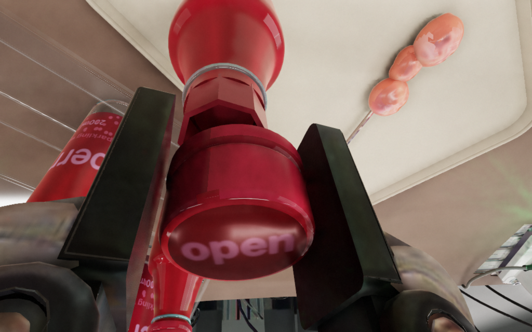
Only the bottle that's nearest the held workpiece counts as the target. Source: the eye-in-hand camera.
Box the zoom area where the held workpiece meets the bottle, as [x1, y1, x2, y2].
[120, 10, 380, 270]
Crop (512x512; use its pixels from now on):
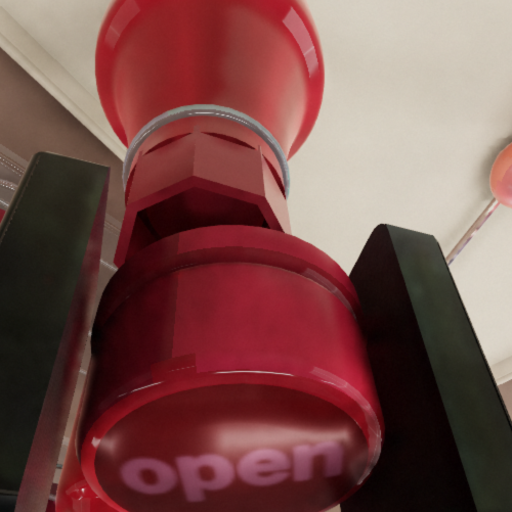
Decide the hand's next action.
Shift the held workpiece 3.5 mm left and 1.5 mm away from the camera. Then guide it straight on.
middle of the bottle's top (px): (204, 256)
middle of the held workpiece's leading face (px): (232, 332)
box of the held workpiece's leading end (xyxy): [97, 224, 361, 411]
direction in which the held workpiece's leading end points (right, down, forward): [-0.09, -0.68, 0.73]
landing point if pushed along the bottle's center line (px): (230, 247)
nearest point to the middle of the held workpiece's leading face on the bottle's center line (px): (200, 341)
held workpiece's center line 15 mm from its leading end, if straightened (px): (233, 445)
